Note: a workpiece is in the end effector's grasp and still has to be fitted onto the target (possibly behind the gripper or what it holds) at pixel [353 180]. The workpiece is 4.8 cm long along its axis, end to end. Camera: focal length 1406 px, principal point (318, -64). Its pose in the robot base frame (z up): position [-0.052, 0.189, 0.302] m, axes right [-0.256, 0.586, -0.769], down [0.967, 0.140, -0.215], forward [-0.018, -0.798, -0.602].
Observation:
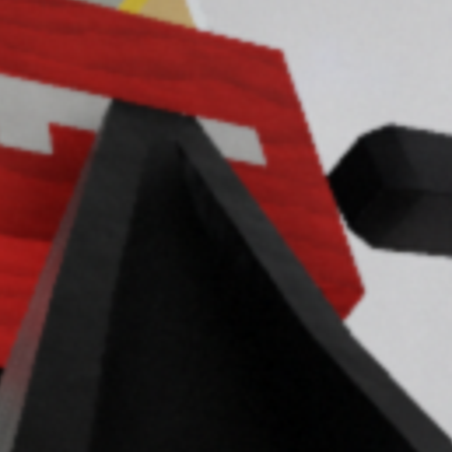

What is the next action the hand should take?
Tilt the workpiece's back end 3° toward the bottom of the picture and 8° to the near side, pivoting on its leading end. Roll it 7° clockwise, as seen from its back end. Move the workpiece 5 mm toward the top of the picture and 2 mm to the far side. Then push it straight on.
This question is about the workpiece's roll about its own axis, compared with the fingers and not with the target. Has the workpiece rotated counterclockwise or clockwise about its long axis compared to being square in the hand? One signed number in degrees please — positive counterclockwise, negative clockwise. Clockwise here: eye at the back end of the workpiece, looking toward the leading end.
5
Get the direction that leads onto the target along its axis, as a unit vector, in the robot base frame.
[0.00, 0.00, -1.00]
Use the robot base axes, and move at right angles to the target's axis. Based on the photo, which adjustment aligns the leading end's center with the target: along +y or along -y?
-y
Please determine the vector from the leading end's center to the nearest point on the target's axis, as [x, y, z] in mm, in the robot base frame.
[-4.6, -3.1, 0.0]
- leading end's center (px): (285, 213)
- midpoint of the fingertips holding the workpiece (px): (100, 166)
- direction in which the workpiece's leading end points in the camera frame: [0.84, 0.25, 0.48]
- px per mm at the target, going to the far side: 5.0
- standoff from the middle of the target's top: 12 mm
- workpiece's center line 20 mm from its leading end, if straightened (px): (147, 196)
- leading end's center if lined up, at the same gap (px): (280, 169)
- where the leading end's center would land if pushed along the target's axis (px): (359, 222)
